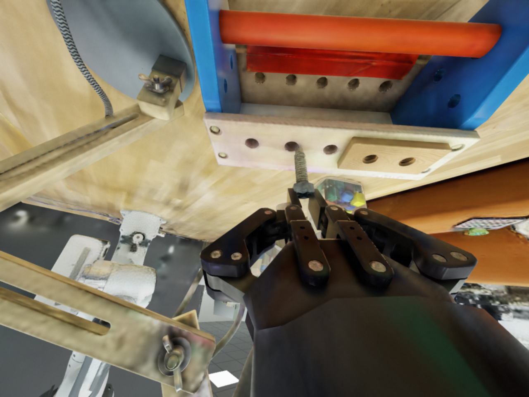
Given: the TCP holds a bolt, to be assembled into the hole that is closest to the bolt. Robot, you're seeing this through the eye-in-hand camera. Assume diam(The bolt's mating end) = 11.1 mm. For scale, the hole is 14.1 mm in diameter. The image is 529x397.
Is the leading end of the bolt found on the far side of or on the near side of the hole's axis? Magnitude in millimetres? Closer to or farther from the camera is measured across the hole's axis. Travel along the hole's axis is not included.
Far side, 2 mm

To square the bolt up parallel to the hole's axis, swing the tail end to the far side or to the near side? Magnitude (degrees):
Near side, 3°

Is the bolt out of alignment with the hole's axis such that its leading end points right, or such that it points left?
Left

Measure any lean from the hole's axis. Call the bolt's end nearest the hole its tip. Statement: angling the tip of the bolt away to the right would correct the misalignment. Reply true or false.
true

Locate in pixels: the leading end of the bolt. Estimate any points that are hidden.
(299, 149)

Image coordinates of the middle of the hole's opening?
(291, 146)

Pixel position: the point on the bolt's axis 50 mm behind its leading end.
(303, 194)

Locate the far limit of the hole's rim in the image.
(291, 151)

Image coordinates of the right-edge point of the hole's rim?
(298, 146)

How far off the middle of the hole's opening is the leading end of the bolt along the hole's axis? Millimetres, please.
3 mm

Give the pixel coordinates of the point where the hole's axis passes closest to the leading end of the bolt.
(291, 148)
